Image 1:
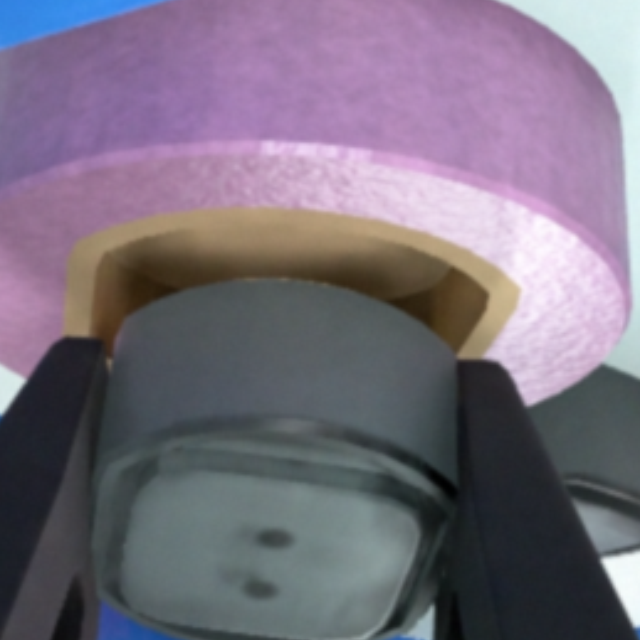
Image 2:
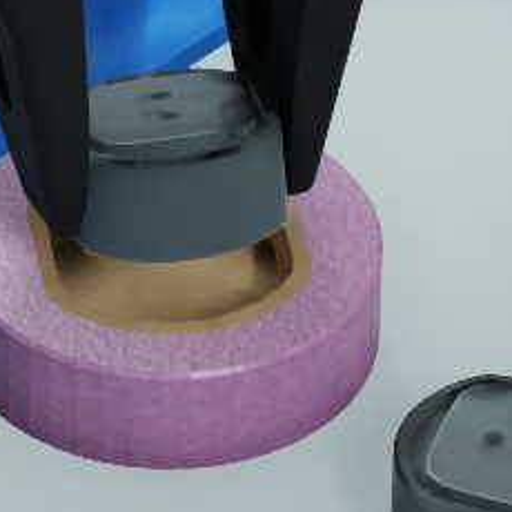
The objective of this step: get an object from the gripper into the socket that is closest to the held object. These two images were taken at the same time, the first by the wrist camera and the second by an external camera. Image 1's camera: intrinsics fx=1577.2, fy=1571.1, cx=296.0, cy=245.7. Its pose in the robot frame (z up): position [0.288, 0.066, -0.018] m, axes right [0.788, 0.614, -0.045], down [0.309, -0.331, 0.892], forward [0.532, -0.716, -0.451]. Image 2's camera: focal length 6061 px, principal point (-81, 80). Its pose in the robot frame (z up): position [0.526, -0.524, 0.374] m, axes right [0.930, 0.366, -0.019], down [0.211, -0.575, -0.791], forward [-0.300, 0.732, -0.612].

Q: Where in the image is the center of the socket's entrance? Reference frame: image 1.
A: (281, 323)
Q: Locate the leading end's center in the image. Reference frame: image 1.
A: (279, 399)
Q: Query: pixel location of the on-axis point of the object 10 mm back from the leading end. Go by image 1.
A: (271, 516)
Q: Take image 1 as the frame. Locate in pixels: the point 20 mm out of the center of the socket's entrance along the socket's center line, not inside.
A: (266, 601)
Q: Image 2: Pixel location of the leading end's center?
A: (175, 218)
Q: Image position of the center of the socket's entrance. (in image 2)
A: (167, 235)
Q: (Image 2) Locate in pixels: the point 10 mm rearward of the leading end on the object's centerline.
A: (168, 136)
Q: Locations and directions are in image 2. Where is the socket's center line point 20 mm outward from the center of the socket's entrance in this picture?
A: (169, 97)
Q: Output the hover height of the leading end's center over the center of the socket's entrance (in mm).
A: 4.7 mm
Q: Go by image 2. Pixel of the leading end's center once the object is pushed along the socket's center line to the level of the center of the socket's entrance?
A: (175, 250)
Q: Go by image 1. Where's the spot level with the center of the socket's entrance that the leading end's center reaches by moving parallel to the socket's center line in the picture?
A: (282, 338)
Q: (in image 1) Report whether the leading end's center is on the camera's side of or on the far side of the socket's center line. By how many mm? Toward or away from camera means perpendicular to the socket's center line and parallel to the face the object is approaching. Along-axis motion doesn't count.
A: far side, 2.7 mm
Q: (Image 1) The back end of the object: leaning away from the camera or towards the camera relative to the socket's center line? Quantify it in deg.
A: towards, 16.8°
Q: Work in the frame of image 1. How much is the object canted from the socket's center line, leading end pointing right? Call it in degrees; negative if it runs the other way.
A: 0.6
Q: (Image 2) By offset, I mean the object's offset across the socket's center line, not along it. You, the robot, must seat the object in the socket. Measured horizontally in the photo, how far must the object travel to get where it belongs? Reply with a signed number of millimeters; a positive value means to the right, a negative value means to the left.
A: -0.9 mm
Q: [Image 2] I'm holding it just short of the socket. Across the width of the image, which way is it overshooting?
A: To the right.
